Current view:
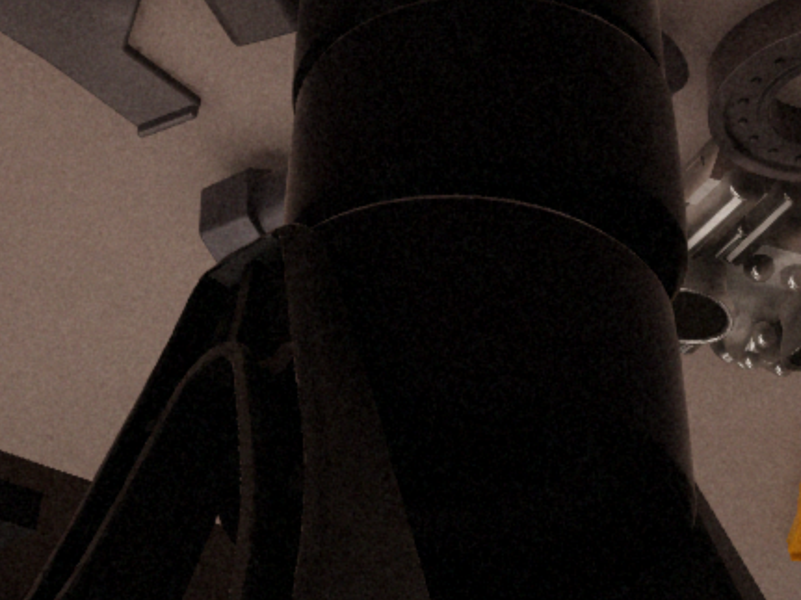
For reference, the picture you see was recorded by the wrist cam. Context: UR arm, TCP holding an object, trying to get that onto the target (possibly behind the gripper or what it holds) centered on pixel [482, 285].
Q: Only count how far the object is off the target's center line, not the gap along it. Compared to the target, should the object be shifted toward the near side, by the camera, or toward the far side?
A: Toward the far side, 4 mm.
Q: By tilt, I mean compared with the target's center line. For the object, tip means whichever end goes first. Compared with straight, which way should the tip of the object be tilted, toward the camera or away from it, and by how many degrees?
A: Toward the camera, 4.8°
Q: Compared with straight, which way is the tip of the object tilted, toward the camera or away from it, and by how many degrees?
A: Away from the camera, 4.8°
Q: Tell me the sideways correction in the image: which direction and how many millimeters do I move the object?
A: Right, 3 mm
